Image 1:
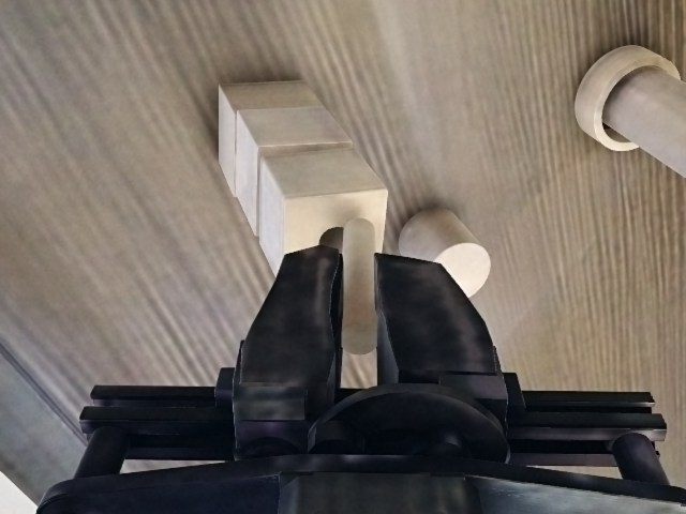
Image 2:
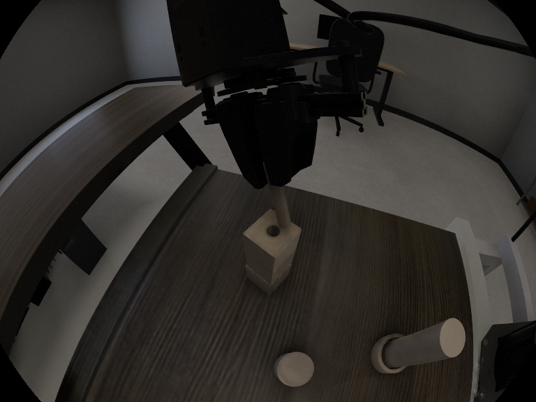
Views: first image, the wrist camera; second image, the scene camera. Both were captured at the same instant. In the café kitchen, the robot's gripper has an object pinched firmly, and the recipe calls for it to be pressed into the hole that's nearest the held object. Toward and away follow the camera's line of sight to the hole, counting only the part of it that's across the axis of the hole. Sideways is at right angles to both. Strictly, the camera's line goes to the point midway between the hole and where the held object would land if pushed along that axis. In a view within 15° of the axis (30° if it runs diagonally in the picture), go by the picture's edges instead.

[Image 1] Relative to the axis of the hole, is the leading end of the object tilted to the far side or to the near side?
Far side

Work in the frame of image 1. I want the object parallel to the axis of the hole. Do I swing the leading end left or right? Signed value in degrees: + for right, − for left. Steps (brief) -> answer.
Leading end at [359, 231]
30 mm back along its center line: [359, 296]
If it were straight, that would be at [402, 295]
The difference has a component of 36.7 px left
At about 4.27 px/mm, that's 36.7 / 4.27 = 8.6 mm
Its tail end leans asin(8.6 / 30) = 17° that way, so its leading end points right
Final answer: -17

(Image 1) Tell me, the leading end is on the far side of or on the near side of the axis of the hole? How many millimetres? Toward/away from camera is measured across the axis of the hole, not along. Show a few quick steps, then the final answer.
Image 1: leading end at [359, 231], hole at [335, 241]
Image 2: leading end at [284, 224], hole at [273, 230]
Let g be the gap along the axis, d the offset away from image 1's camera, and s the offset to the right in image 1
s ≈ 7.0 mm
In image 1 it looks 0.9 mm out along the axis: 0.6 g + 0.8 d - 0.02 s = 0.9
In image 2 it looks 5.3 mm out along the axis: 0.57 g - 0.82 d - 0.04 s = 5.3
Solving: g = 5.6 mm, d = -2.9 mm
Final answer: Near side, 2.9 mm
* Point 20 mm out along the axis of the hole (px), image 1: [360, 282]
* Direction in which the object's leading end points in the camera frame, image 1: [0.02, -0.53, 0.85]
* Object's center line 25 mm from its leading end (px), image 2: [277, 193]
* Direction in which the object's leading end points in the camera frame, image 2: [0.22, 0.81, 0.54]
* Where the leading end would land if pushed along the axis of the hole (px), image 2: [283, 228]
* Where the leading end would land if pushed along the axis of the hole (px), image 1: [352, 220]
